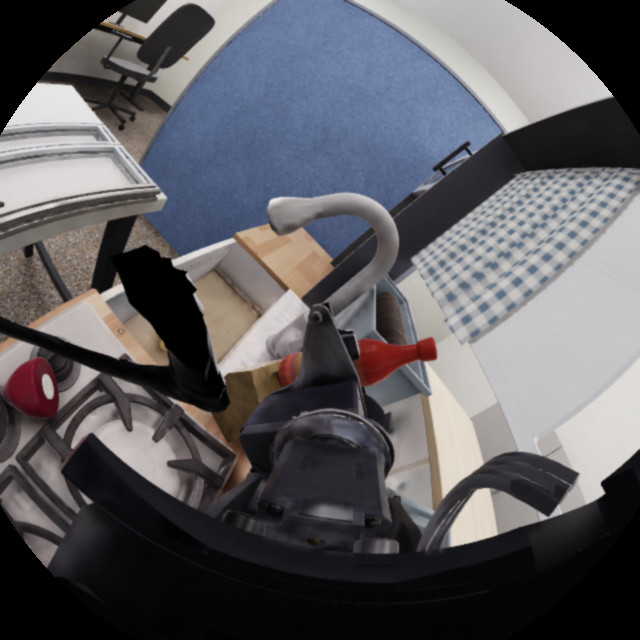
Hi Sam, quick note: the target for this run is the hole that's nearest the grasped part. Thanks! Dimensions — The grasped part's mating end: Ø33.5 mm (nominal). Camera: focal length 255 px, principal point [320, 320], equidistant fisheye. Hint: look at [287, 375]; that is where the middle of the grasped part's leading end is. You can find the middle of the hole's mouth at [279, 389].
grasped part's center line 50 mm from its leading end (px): [346, 366]
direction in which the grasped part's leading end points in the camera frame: [-0.90, 0.22, 0.36]
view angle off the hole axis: 52 deg
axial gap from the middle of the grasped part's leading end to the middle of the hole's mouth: 22.1 mm
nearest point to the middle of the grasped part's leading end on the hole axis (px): [300, 388]
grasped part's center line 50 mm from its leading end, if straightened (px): [344, 368]
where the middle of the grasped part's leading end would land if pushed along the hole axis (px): [266, 377]

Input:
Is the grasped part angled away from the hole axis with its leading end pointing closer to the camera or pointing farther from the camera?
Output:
closer

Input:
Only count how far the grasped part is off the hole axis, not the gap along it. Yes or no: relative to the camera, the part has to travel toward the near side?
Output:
No

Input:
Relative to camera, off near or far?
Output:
Near

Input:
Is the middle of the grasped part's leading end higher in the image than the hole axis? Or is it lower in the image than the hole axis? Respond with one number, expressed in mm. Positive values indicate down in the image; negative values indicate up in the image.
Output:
-11.3

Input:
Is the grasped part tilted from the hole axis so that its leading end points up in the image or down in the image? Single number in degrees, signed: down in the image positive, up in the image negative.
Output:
2
